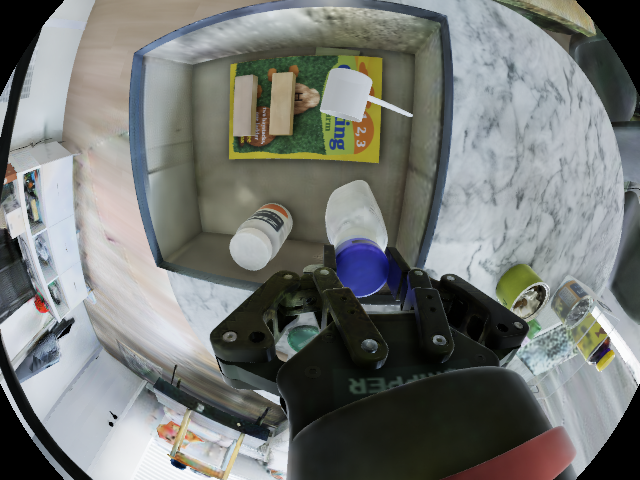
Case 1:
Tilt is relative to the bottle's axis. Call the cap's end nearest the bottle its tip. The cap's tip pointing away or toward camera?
away
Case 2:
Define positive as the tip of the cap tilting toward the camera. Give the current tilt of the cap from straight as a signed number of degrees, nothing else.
-6
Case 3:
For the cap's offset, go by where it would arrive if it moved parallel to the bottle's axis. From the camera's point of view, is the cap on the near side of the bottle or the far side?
The near side.
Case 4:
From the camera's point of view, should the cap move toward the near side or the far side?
Toward the far side.
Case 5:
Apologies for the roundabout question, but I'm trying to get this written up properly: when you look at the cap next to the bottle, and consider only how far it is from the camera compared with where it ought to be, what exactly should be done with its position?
Move it farther from the camera
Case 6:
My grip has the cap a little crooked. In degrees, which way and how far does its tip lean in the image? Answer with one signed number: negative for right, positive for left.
8°
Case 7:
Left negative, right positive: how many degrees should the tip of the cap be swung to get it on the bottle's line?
8°
